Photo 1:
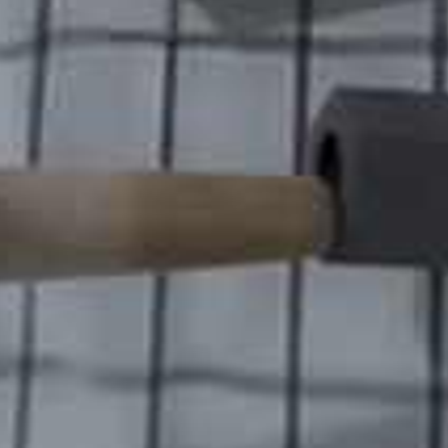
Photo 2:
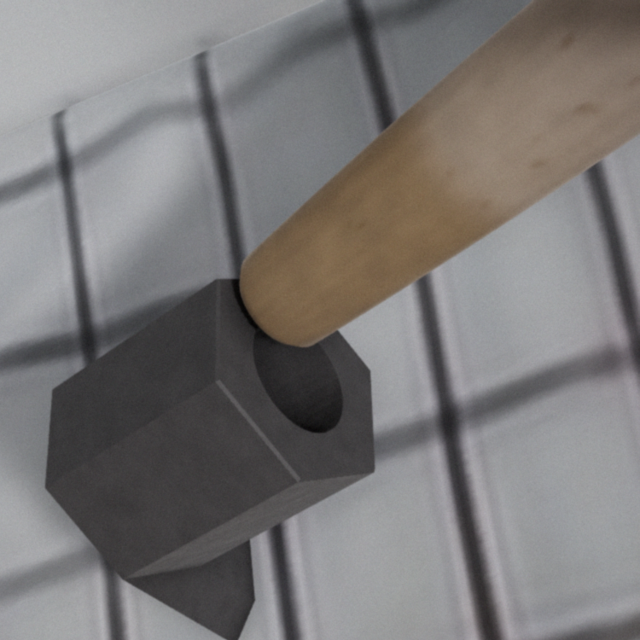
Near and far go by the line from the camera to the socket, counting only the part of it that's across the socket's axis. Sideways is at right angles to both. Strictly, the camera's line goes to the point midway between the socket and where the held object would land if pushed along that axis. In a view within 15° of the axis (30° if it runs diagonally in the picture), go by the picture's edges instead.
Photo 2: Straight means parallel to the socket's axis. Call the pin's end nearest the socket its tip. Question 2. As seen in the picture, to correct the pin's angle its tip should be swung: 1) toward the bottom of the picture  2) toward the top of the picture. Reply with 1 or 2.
2
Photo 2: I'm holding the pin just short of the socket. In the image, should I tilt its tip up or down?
Up
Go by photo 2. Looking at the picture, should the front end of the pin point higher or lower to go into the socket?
higher
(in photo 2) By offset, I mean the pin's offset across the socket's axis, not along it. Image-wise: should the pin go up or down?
Down
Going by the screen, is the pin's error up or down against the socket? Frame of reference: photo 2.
The error is up on the screen.
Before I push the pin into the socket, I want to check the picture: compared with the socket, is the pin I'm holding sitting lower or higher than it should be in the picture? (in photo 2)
higher
